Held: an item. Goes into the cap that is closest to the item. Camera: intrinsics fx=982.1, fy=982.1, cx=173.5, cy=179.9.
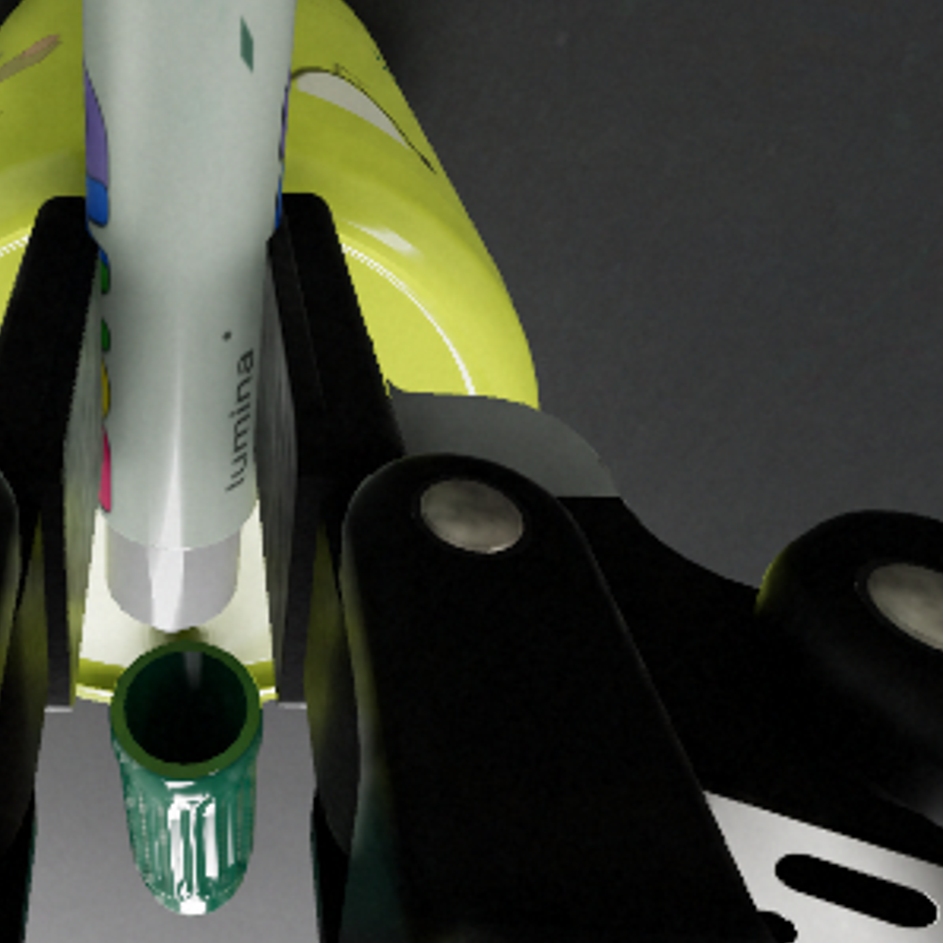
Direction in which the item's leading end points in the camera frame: [-0.02, 0.90, 0.43]
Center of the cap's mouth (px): (185, 704)
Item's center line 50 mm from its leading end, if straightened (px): (145, 203)
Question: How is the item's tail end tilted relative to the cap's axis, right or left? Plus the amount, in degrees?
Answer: Right, 3°
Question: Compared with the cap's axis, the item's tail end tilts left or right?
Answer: Right
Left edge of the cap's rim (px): (123, 709)
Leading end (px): (169, 625)
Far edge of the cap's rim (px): (182, 650)
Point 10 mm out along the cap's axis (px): (182, 647)
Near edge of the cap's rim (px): (189, 765)
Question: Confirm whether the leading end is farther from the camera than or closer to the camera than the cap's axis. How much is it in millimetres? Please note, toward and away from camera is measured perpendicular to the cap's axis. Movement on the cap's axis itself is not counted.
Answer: Closer, 6.3 mm
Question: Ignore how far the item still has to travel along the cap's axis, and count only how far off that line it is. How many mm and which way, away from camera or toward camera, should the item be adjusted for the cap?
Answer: 6.3 mm away from the camera.
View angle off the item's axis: 40°
